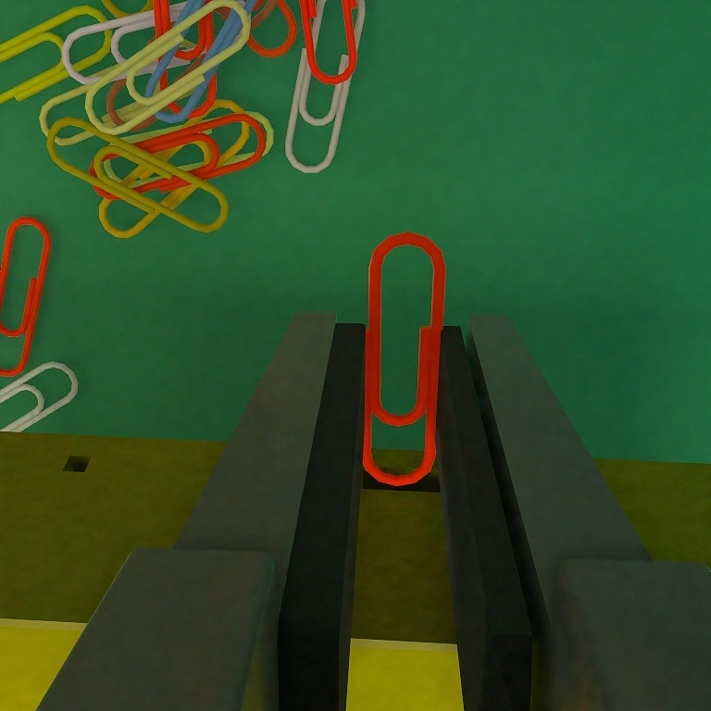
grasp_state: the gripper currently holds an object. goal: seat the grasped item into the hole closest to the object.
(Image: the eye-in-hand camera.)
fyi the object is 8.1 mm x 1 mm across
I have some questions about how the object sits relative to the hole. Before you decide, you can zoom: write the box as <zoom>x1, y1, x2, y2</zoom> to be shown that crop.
<zoom>200, 250, 580, 630</zoom>
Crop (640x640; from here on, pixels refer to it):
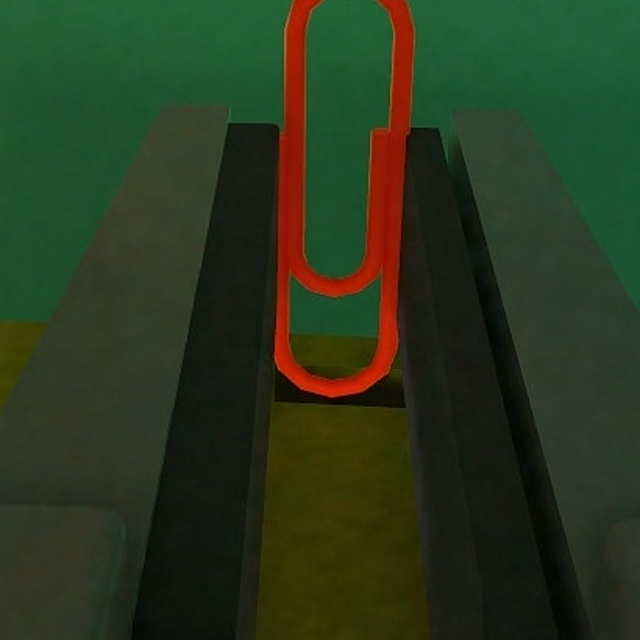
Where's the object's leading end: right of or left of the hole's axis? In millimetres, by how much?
1.0 mm left
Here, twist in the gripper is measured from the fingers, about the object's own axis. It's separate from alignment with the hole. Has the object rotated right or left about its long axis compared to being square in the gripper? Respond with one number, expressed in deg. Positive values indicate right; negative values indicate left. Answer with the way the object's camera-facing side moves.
-1.0
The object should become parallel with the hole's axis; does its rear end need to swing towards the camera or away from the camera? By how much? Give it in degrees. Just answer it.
11.5° towards
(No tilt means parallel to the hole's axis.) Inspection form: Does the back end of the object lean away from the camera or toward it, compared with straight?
The back end leans 11.5° away from the camera.
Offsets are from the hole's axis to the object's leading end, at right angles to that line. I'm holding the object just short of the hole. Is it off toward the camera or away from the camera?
It's off toward the camera.
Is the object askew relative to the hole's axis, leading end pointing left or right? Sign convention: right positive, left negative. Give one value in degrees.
1.3
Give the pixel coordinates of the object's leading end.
(332,396)
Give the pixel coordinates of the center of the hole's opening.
(348,386)
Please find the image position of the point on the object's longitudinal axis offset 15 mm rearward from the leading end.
(338,179)
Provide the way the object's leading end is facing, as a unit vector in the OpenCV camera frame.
[0.00, 0.92, 0.40]
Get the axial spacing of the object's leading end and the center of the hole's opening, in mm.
2.8
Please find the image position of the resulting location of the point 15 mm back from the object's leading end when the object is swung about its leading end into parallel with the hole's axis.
(341,206)
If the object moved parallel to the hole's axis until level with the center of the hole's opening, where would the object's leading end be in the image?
(330,428)
